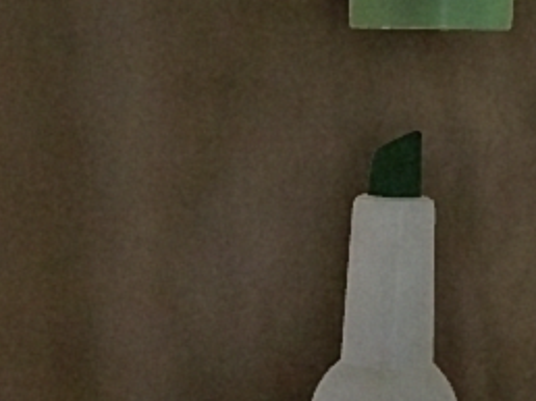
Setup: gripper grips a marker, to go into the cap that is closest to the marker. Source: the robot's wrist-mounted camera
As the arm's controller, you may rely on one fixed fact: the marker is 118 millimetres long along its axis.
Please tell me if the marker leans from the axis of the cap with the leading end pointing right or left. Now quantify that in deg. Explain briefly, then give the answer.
Leading end at (405, 129)
20 mm back along its center line: (396, 332)
If it were straight, that would be at (400, 330)
The difference has a component of 3.9 px left
At about 9.99 px/mm, that's 3.9 / 9.99 = 0.4 mm
Its rear end leans asin(0.4 / 20) = 1° that way, so its leading end points right
Answer: 1 degree right
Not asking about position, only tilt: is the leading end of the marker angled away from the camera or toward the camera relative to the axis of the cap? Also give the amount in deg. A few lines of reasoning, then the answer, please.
Leading end at (405, 129)
20 mm back along its center line: (396, 332)
If it were straight, that would be at (400, 330)
The difference has a component of 1.8 px toward the camera
At about 2.0 px/mm, that's 1.8 / 2.0 = 0.9 mm
Its rear end leans asin(0.9 / 20) = 3° that way, so its leading end points away from the camera
Answer: 3 degrees away
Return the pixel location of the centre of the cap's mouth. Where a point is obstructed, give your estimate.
(430, 28)
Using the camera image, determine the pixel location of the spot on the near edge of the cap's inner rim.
(430, 28)
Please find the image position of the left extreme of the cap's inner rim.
(380, 27)
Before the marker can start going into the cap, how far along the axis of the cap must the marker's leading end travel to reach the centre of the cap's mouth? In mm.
9.6 mm
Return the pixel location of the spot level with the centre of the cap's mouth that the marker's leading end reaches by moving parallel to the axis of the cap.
(408, 28)
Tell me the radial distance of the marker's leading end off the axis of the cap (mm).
2.8
